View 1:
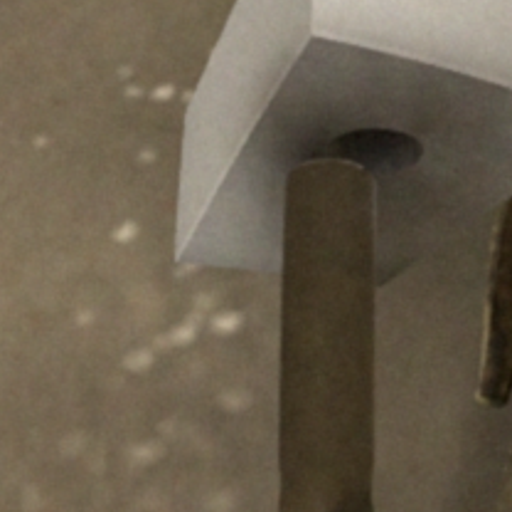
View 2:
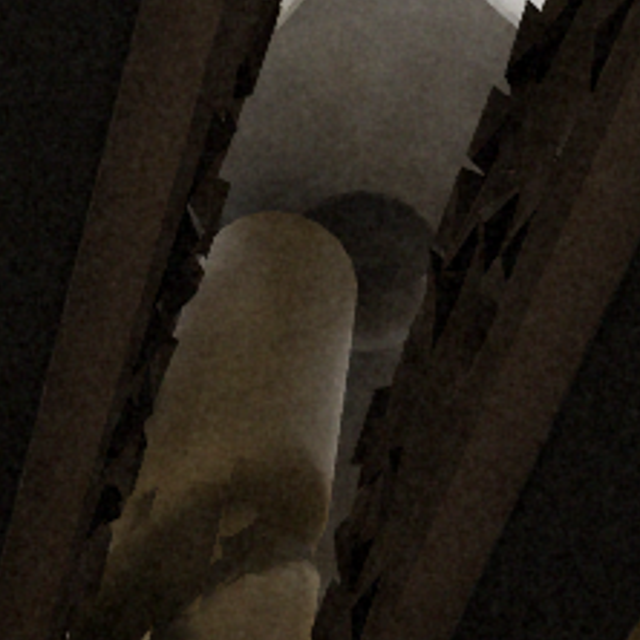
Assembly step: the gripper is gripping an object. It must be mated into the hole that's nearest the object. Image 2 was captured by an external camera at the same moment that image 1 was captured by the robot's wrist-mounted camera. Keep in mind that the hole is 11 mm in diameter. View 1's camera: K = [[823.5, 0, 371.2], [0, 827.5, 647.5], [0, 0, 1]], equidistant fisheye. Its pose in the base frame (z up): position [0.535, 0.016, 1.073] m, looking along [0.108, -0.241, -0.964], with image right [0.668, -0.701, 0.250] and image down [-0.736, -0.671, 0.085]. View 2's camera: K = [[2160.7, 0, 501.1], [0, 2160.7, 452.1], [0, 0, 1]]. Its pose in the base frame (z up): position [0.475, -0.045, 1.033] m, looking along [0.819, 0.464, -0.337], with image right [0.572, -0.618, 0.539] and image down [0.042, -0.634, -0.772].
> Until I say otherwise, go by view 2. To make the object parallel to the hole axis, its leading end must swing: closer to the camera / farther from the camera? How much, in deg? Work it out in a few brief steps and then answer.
If it were straight, the object would be seen about 20° from end-on
It's seen about 19° from end-on
Its rear end leans 20 - 19 = 1° closer to the camera, so its leading end points farther from the camera
Answer: closer, 1 degree
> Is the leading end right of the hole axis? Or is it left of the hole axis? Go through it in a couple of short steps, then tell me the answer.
Leading end at (277, 284), hole at (362, 272)
Gap along the axis ≈ 2.5 mm
Pushed straight in, it lands at (280, 272)
Its miss has a component of 80.2 px left
Scale that way ≈ 15.32 px/mm
Offset = 80.2 / 15.32 = 5.2 mm
Answer: left
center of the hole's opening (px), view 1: (374, 151)
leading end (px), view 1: (329, 176)
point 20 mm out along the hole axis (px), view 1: (374, 312)
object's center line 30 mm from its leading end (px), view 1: (326, 426)
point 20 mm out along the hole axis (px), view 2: (345, 387)
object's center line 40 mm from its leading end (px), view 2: (212, 553)
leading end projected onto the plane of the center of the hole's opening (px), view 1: (330, 158)
